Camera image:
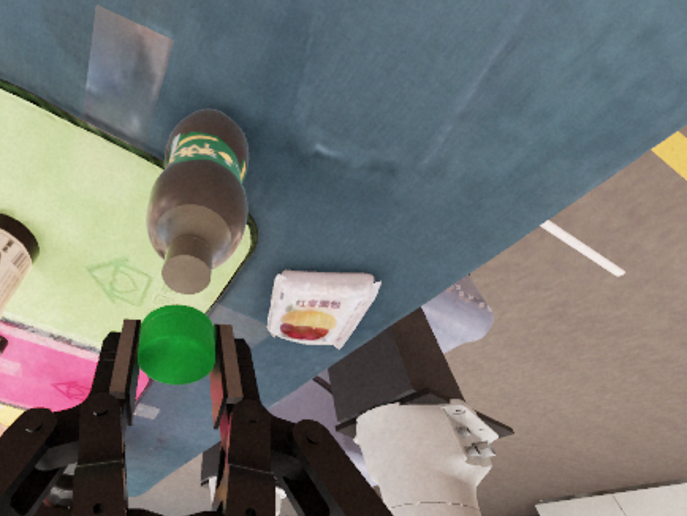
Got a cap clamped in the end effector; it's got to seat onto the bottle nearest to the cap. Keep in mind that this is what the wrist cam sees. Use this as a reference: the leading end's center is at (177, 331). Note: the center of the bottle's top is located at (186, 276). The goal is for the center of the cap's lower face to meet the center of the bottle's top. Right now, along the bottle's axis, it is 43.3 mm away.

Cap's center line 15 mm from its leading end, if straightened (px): (172, 360)
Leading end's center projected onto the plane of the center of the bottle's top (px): (188, 265)
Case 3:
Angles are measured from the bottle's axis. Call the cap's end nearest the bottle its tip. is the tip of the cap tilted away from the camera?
yes
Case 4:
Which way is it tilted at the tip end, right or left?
left
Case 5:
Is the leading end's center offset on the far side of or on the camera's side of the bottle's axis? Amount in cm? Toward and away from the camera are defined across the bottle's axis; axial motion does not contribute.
Camera's side, 0.67 cm
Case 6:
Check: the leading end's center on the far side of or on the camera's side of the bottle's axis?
Camera's side
